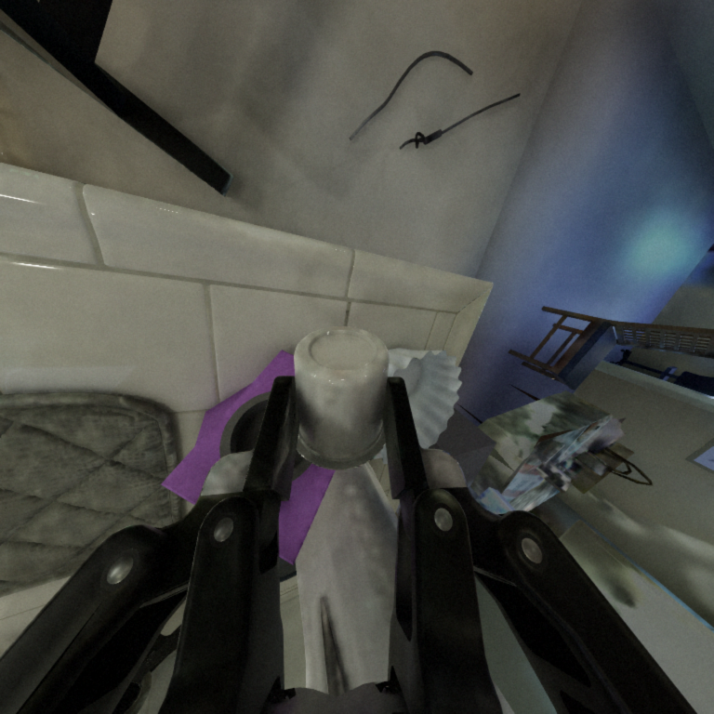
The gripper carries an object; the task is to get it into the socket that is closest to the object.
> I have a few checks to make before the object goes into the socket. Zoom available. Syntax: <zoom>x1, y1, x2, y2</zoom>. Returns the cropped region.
<zoom>130, 280, 500, 650</zoom>
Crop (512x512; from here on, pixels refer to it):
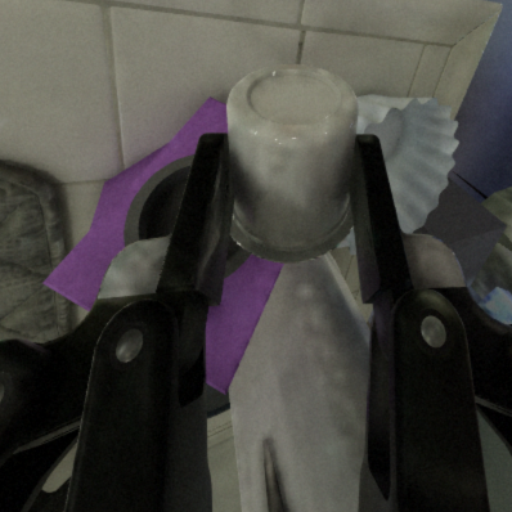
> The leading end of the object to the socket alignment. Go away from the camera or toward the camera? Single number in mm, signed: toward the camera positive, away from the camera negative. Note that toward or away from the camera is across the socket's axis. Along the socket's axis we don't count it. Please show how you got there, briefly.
Leading end at [291, 193], socket at [199, 212]
Gap along the axis ≈ 38.9 mm
Pushed straight in, it lands at [284, 222]
Its miss has a component of 31.2 px toward the camera
Scale that way ≈ 2.16 px/mm
Offset = 31.2 / 2.16 = 14.4 mm
Answer: -14.4
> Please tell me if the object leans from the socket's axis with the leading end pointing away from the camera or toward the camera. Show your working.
Leading end at [291, 193]
30 mm back along its center line: [293, 133]
If it were straight, that would be at [300, 156]
The difference has a component of 25.1 px away from the camera
At about 3.09 px/mm, that's 25.1 / 3.09 = 8.1 mm
Its rear end leans asin(8.1 / 30) = 16° that way, so its leading end points toward the camera
Answer: Toward
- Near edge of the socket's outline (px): [204, 272]
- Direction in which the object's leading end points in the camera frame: [-0.07, 0.78, 0.62]
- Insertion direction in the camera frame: [-0.15, 0.59, 0.79]
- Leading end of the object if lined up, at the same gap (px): [180, 180]
